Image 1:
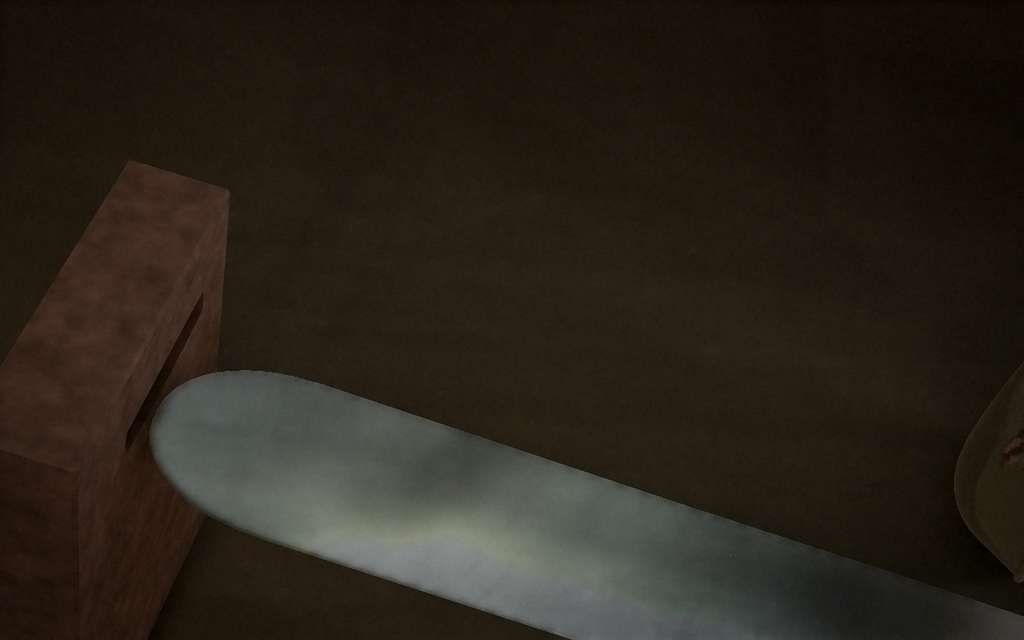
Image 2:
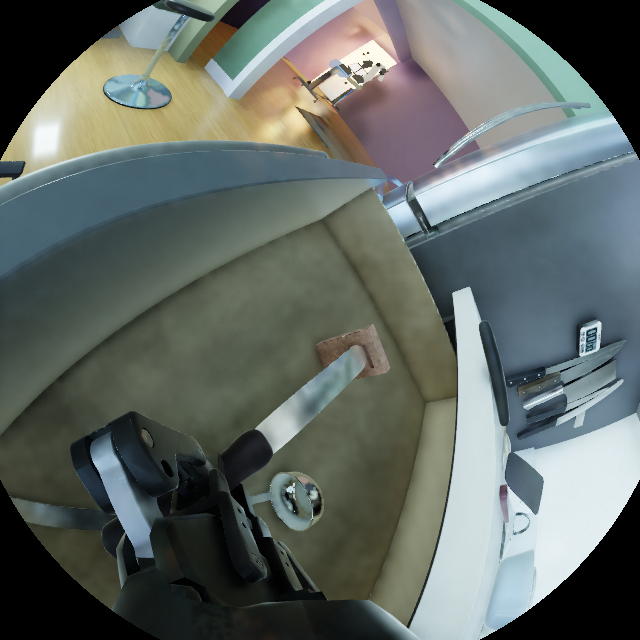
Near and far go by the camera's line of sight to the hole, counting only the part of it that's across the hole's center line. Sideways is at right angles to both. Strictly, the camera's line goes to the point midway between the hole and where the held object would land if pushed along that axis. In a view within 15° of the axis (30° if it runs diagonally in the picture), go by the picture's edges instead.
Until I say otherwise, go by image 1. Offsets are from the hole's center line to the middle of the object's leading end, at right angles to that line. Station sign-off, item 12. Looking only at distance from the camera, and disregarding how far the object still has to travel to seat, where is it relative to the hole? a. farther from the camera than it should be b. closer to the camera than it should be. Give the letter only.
b
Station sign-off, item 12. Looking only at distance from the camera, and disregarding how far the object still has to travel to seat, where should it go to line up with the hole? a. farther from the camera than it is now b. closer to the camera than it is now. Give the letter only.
a
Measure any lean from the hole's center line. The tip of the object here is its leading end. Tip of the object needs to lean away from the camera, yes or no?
Yes
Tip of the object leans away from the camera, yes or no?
No
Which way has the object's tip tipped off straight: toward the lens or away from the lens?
Toward the lens, by 6°.
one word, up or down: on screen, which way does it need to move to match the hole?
up
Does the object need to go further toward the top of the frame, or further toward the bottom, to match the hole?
Further toward the top
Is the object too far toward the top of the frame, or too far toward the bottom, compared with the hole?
Too far toward the bottom
